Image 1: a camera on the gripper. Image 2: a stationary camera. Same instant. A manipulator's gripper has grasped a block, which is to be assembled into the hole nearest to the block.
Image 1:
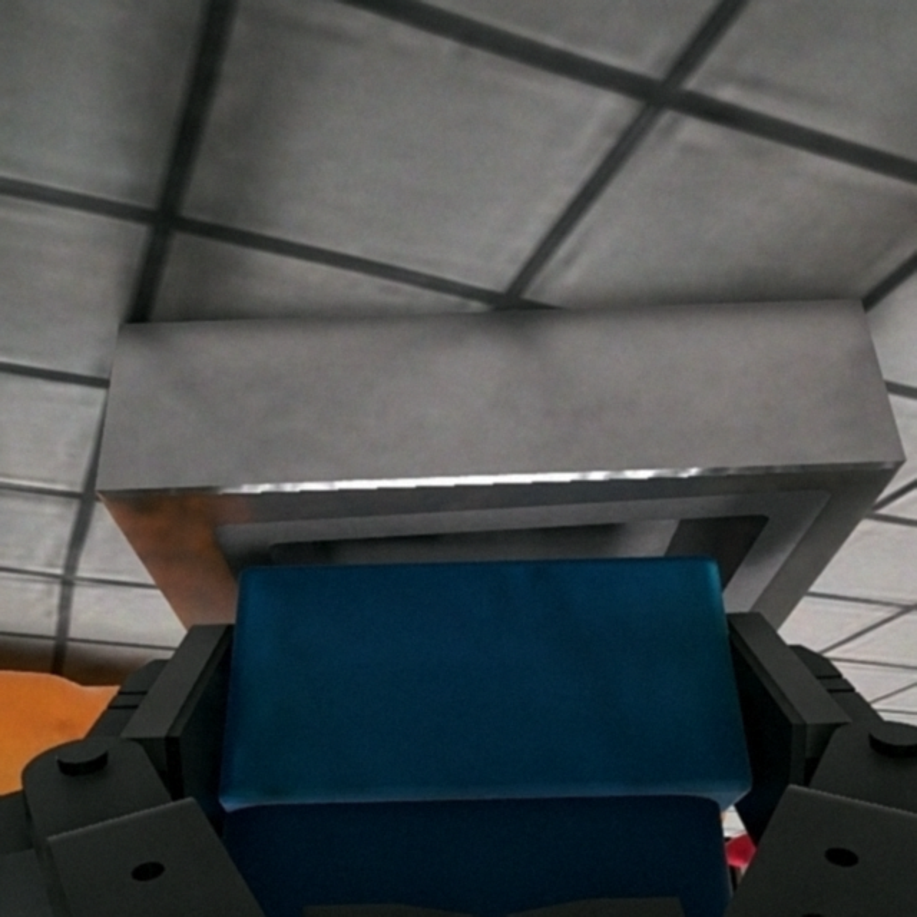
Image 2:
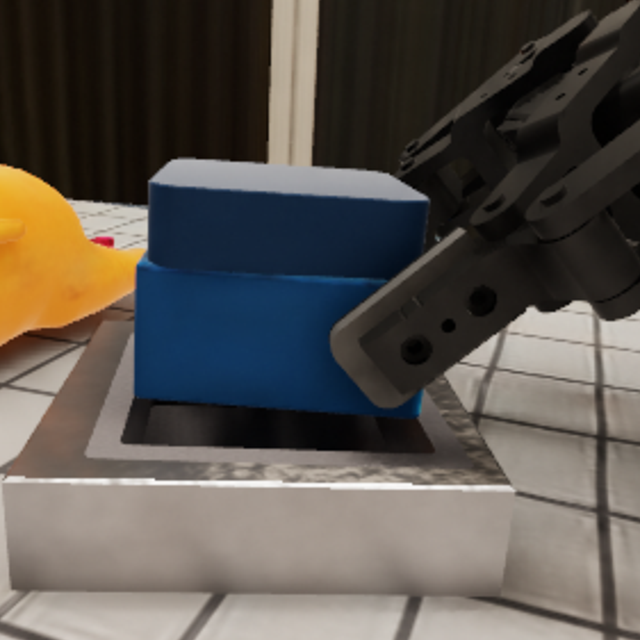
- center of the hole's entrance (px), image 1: [508, 617]
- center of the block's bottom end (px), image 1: [468, 645]
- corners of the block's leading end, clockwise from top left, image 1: [234, 554], [717, 552], [631, 709], [288, 712]
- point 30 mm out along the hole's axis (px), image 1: [520, 804]
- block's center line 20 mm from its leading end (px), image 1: [472, 768]
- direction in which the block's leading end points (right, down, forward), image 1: [-0.02, -0.86, 0.52]
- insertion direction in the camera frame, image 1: [-0.04, -0.87, 0.49]
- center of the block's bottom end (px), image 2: [273, 361]
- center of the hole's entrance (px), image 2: [271, 387]
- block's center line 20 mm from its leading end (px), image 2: [278, 289]
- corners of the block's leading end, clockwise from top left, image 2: [166, 318], [384, 332], [420, 420], [122, 401]
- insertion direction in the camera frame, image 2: [-0.04, 0.95, 0.30]
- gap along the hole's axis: 4.7 mm
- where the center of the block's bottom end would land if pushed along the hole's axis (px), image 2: [273, 377]
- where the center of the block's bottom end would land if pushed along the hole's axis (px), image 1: [467, 618]
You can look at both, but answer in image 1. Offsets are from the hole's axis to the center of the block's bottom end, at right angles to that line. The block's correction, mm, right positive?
6.7 mm
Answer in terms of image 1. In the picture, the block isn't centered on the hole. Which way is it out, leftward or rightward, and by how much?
Leftward, 6.7 mm
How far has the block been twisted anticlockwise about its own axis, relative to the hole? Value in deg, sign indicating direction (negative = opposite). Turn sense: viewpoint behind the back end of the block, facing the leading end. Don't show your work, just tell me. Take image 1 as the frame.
-2
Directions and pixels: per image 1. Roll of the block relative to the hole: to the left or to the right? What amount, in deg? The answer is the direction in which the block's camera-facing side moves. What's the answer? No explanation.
2° right
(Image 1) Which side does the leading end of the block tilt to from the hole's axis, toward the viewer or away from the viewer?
away
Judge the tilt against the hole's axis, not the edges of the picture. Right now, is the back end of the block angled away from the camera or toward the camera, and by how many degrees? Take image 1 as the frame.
Toward the camera, 2 degrees
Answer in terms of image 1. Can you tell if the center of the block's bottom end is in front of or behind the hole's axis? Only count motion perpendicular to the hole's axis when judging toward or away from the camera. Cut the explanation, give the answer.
in front
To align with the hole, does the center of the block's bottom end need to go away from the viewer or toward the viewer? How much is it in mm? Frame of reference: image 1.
0.9 mm away
